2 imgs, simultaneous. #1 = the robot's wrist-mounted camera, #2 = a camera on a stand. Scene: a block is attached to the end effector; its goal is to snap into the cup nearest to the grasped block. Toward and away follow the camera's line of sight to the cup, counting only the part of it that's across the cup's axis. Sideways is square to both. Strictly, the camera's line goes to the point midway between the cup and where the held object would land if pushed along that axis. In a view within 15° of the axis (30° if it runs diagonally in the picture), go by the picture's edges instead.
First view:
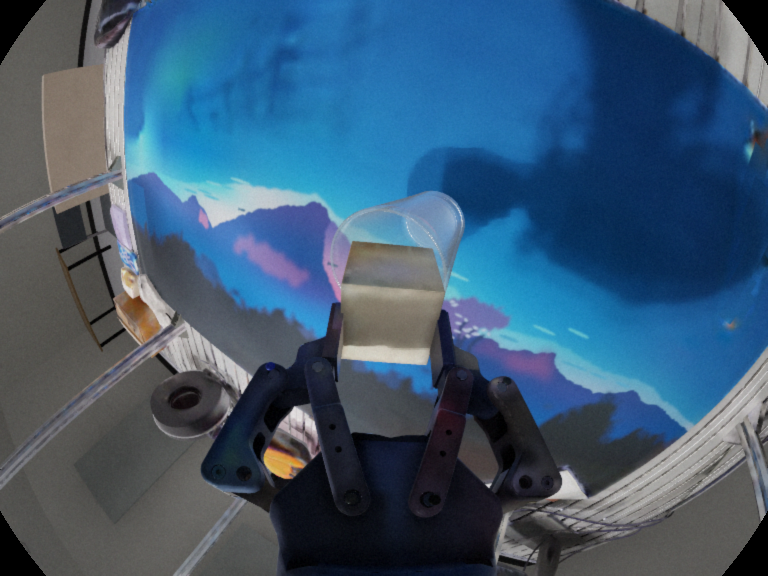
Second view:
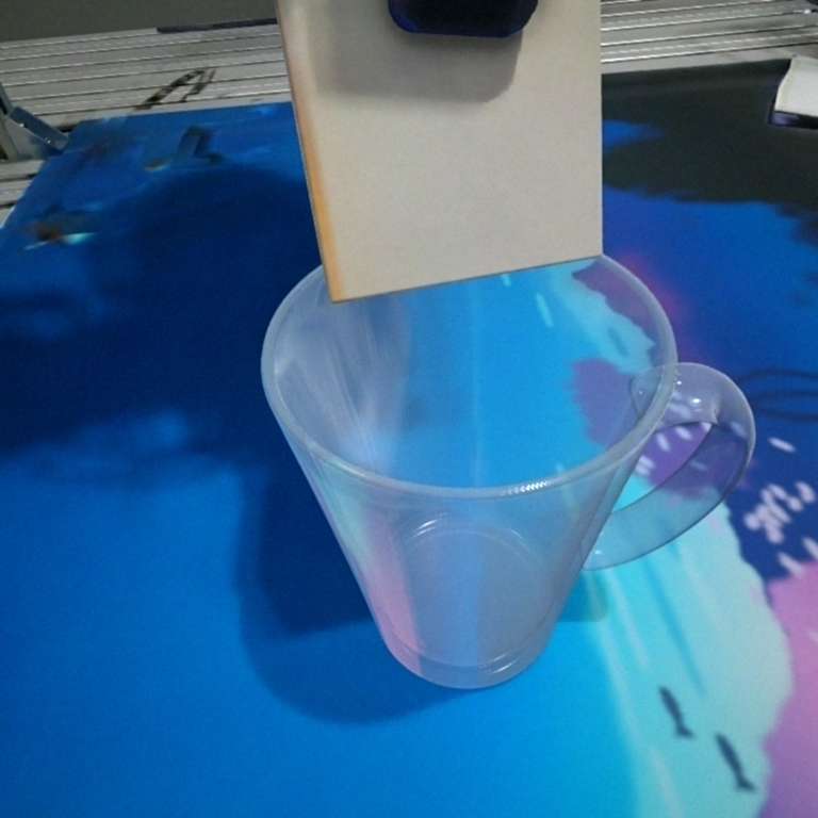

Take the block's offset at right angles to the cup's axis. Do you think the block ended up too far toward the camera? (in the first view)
Yes
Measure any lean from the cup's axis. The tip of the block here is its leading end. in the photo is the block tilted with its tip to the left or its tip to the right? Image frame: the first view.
left
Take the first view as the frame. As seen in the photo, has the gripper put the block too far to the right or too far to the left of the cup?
It has put it too far to the right.
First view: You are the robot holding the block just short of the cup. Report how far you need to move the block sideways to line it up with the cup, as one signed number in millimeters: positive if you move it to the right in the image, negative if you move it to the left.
-6 mm
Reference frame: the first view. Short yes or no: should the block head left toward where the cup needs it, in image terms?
Yes
